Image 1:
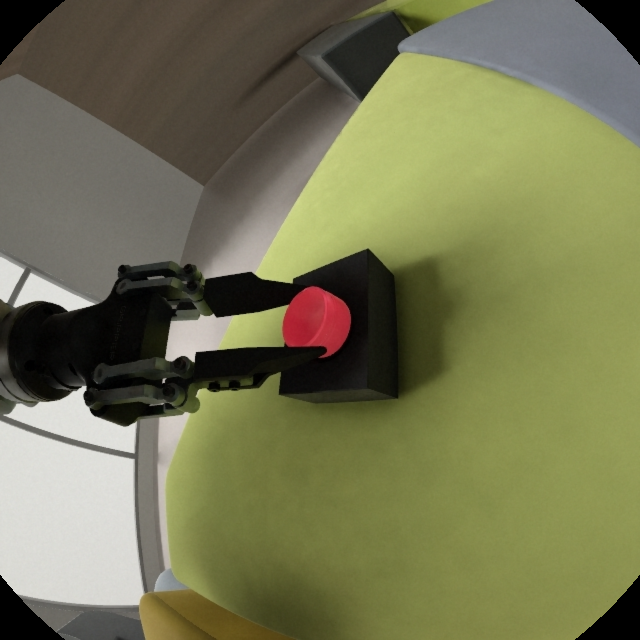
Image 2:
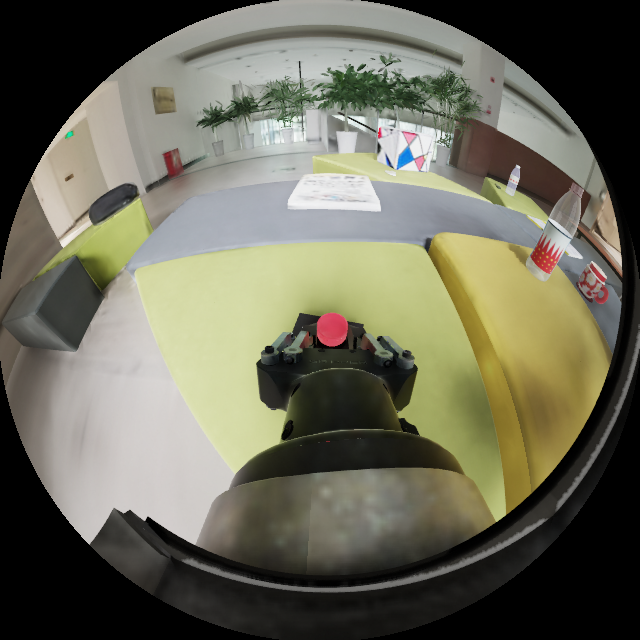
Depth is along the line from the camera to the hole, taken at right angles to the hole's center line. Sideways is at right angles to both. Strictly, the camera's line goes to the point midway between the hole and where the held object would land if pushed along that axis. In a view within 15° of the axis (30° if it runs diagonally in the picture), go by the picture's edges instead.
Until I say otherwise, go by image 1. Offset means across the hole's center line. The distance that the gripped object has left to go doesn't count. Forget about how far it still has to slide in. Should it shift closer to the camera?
No
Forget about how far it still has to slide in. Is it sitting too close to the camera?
Yes
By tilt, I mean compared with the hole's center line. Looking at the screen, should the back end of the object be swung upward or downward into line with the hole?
upward
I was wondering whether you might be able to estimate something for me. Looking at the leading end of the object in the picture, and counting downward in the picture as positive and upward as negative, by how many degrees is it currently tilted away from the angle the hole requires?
-4°
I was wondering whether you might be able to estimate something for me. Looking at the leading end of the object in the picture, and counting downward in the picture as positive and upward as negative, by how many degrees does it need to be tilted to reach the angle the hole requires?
+4°
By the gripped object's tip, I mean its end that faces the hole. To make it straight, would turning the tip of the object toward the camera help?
No
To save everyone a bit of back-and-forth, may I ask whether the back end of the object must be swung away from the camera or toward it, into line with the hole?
Toward
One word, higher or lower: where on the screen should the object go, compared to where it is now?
lower
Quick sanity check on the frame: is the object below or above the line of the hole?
Above
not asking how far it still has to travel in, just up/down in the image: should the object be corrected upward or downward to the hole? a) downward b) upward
a
